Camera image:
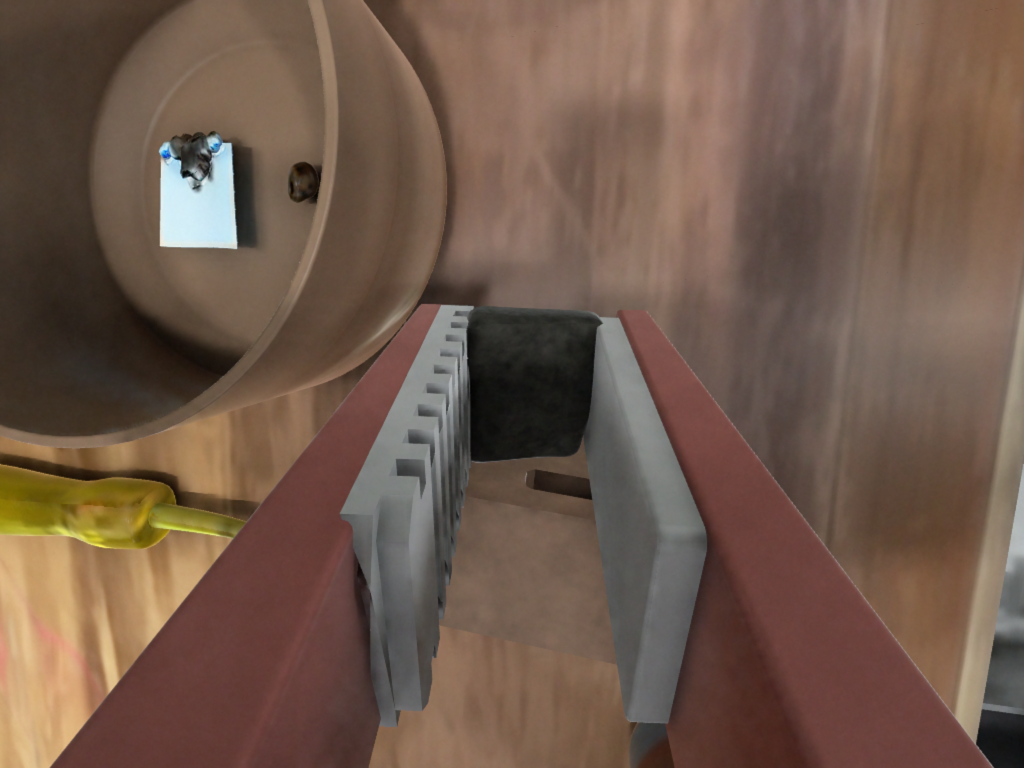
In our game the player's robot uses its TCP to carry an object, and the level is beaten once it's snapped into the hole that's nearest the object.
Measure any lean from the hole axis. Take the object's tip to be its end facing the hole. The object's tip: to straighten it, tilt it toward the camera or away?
Toward, by 10.6°.

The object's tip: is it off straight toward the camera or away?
Away, by 10.6°.

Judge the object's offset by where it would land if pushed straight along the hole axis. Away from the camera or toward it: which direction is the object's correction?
Away from the camera.

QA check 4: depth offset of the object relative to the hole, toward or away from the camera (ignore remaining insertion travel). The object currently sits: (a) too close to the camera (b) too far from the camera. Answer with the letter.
a

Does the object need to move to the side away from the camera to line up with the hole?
Yes

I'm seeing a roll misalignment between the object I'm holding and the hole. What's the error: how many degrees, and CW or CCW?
19.9° CCW

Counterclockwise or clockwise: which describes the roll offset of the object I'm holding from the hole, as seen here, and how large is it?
Counterclockwise, 19.9°.

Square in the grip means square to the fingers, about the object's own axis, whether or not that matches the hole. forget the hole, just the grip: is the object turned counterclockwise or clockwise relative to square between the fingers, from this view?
counterclockwise

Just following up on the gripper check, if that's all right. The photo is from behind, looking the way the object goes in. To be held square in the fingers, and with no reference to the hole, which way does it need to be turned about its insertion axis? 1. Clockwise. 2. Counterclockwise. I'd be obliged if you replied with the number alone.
1

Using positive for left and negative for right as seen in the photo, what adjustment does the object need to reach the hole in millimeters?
-8.8 mm
